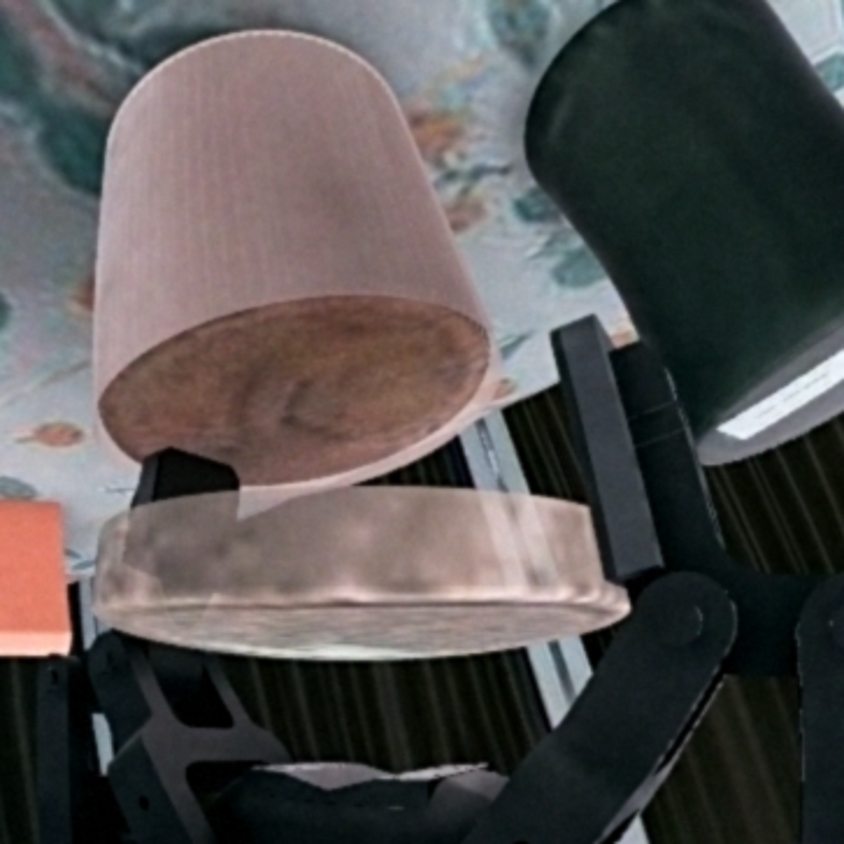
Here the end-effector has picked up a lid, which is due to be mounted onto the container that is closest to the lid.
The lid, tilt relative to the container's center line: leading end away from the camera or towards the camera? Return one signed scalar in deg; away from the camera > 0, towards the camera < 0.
-1

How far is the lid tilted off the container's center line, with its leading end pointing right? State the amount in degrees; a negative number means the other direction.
+12

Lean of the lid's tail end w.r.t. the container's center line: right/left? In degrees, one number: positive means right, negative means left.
-12

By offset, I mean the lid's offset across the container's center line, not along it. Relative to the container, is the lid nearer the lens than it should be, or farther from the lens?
Nearer

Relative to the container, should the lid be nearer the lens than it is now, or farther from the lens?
Farther

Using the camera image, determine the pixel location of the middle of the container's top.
[300, 411]

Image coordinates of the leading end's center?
[361, 567]

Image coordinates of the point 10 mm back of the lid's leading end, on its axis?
[362, 629]

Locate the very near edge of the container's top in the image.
[274, 294]

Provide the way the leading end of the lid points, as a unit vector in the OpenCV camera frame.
[-0.04, -0.81, 0.58]

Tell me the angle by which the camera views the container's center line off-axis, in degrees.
63°

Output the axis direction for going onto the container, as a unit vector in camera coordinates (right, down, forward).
[-0.26, -0.78, 0.57]

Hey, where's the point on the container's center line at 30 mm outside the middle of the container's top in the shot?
[334, 564]

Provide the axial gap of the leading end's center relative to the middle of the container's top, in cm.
3.34 cm

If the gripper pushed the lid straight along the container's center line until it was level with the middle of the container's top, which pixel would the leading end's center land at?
[319, 388]

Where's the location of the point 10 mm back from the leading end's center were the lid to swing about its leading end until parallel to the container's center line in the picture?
[376, 627]
